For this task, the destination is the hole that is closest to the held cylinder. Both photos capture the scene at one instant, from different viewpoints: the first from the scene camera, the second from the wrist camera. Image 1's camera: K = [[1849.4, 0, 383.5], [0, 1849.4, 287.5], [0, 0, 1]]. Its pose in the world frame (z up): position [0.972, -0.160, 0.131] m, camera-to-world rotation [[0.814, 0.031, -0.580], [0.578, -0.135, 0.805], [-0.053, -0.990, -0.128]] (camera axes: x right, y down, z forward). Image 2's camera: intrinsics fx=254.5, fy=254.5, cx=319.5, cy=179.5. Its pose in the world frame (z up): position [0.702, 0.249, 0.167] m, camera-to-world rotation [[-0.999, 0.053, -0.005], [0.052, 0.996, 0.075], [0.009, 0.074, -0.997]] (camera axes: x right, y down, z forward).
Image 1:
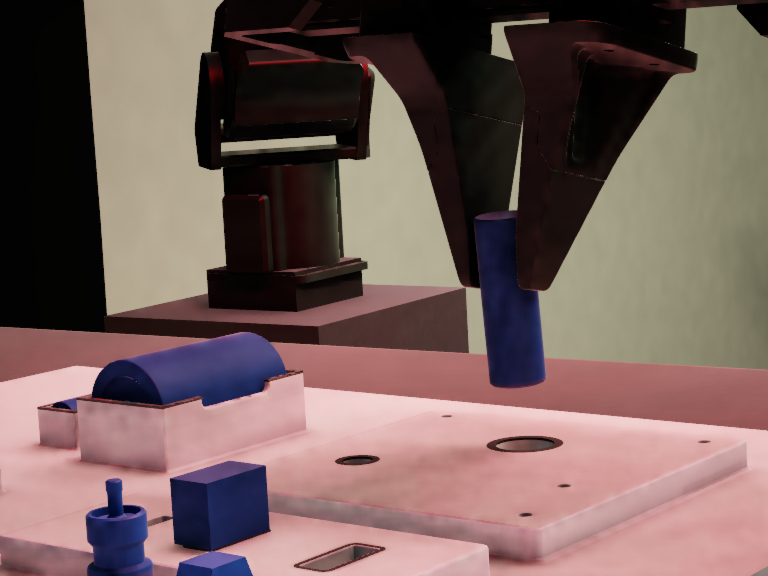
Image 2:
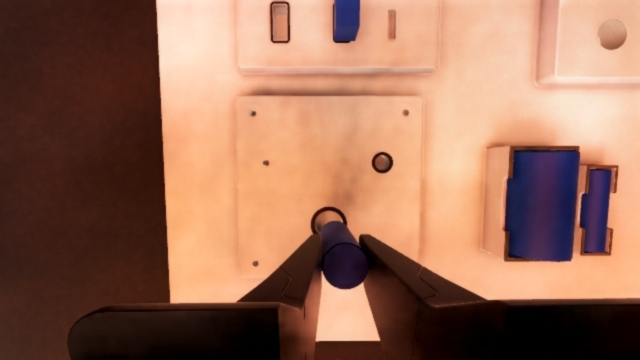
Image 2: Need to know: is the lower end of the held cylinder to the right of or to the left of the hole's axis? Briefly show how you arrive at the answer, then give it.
Leading end at (334, 235), hole at (328, 224)
Gap along the axis ≈ 17.8 mm
Pushed straight in, it lands at (332, 227)
Its miss has a component of 3.9 px right
Scale that way ≈ 1.65 px/mm
Offset = 3.9 / 1.65 = 2.4 mm
Final answer: right
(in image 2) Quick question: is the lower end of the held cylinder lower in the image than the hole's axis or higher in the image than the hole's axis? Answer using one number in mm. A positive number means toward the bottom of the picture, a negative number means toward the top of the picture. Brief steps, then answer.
Leading end at (334, 235), hole at (328, 224)
Gap along the axis ≈ 17.8 mm
Pushed straight in, it lands at (332, 227)
Its miss has a component of 2.5 px toward the bottom of the picture
Scale that way ≈ 1.62 px/mm
Offset = 2.5 / 1.62 = 1.5 mm
Final answer: 1.5
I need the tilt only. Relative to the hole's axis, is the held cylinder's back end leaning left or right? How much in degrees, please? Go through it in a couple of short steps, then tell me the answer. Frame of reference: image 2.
Leading end at (334, 235)
30 mm back along its center line: (340, 251)
If it were straight, that would be at (339, 256)
The difference has a component of 0.6 px right
At about 2.38 px/mm, that's 0.6 / 2.38 = 0.3 mm
Its back end leans asin(0.3 / 30) = 1° that way, so its leading end points left
Final answer: 1° right
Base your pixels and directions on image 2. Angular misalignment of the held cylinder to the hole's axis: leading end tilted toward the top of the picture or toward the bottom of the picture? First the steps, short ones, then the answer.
Leading end at (334, 235)
30 mm back along its center line: (340, 251)
If it were straight, that would be at (339, 256)
The difference has a component of 5.4 px toward the top of the picture
At about 2.32 px/mm, that's 5.4 / 2.32 = 2.3 mm
Its back end leans asin(2.3 / 30) = 4° that way, so its leading end points toward the bottom of the picture
Final answer: down
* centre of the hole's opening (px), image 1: (524, 443)
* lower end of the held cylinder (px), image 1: (518, 381)
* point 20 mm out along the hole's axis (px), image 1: (521, 375)
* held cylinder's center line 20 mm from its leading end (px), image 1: (511, 314)
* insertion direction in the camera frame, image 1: [0.05, 0.99, 0.13]
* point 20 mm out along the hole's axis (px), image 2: (330, 234)
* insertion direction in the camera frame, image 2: [-0.01, -0.07, 1.00]
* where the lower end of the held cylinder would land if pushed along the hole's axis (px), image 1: (520, 442)
